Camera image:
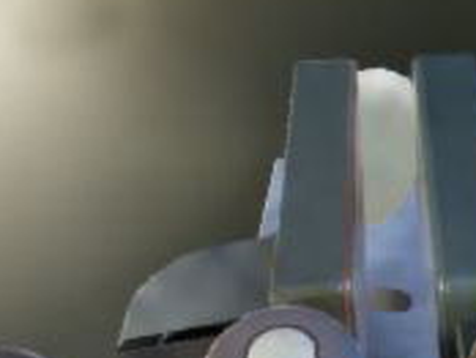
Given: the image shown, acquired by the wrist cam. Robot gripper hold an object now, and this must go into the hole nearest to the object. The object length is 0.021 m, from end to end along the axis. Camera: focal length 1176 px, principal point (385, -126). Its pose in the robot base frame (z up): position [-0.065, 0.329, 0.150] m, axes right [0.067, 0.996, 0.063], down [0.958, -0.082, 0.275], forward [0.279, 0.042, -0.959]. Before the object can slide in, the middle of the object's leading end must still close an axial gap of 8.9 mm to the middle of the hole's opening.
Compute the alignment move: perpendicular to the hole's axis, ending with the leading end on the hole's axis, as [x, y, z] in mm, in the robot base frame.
[0.0, -0.2, 0.8]
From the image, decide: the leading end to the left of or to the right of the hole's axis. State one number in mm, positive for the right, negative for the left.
0.1
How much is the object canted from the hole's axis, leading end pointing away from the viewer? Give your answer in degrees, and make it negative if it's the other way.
5
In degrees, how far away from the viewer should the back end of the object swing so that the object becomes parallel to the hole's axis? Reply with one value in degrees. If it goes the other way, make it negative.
5
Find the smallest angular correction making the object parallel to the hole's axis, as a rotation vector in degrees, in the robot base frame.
[-1, -5, 0]
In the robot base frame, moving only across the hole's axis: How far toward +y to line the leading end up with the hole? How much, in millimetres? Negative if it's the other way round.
-0.2
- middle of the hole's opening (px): (353, 296)
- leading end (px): (362, 225)
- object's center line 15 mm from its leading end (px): (375, 114)
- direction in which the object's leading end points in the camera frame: [-0.10, 0.93, 0.36]
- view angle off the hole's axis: 55 degrees
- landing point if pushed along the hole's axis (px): (354, 292)
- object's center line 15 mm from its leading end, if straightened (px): (375, 108)
